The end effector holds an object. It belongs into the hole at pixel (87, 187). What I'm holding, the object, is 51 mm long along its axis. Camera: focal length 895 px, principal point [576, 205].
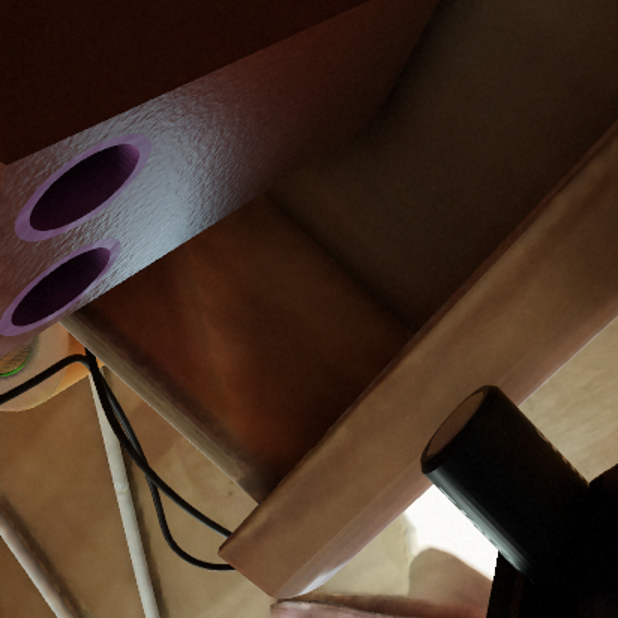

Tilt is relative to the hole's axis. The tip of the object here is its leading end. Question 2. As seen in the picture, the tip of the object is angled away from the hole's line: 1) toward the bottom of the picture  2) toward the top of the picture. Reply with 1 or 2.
2

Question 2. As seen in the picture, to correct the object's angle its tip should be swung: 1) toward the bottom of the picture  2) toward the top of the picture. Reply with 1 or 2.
1

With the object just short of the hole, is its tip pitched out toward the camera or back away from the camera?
Out toward the camera

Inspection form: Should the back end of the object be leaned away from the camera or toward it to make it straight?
The back end should be leaned 11° toward the camera.
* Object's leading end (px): [453, 421]
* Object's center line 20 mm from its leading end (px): [561, 527]
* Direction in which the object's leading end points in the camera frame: [-0.68, -0.72, -0.14]
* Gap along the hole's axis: 55 mm
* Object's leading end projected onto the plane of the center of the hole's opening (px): [137, 138]
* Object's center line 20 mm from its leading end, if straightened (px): [572, 527]
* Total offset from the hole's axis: 9 mm
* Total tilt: 11°
